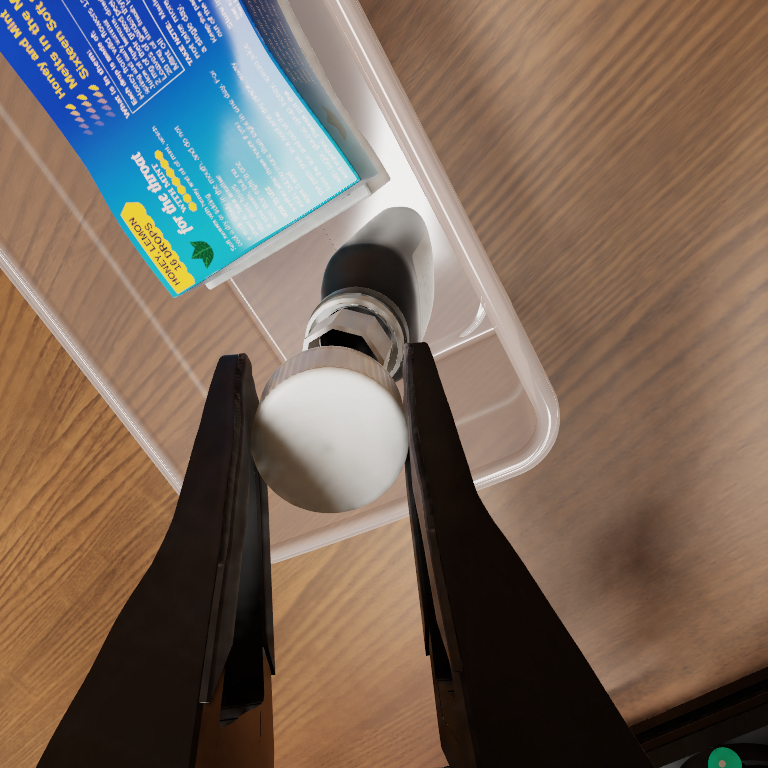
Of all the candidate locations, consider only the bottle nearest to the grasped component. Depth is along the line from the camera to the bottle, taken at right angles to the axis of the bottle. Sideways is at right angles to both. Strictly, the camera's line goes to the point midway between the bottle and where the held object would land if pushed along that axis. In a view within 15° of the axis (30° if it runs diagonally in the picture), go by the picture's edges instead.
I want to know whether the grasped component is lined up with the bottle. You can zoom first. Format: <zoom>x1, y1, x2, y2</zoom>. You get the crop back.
<zoom>160, 180, 510, 530</zoom>
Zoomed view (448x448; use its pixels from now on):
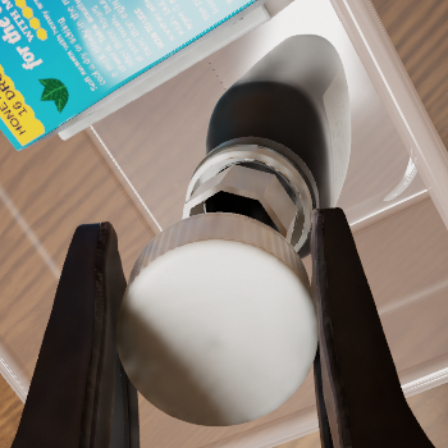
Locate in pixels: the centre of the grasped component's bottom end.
(219, 301)
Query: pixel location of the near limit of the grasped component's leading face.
(262, 221)
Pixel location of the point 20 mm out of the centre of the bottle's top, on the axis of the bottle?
(206, 280)
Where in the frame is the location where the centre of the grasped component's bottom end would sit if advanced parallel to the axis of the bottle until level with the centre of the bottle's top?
(269, 210)
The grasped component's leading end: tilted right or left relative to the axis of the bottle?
Left
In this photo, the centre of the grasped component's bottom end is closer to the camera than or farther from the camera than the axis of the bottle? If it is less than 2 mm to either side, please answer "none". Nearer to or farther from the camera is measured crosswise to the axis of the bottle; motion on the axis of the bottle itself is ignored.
Closer
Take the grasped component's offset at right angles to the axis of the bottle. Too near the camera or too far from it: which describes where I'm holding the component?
Too near the camera.
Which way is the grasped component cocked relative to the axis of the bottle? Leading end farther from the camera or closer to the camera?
Farther
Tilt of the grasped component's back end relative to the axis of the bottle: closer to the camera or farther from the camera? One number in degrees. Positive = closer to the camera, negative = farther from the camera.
15
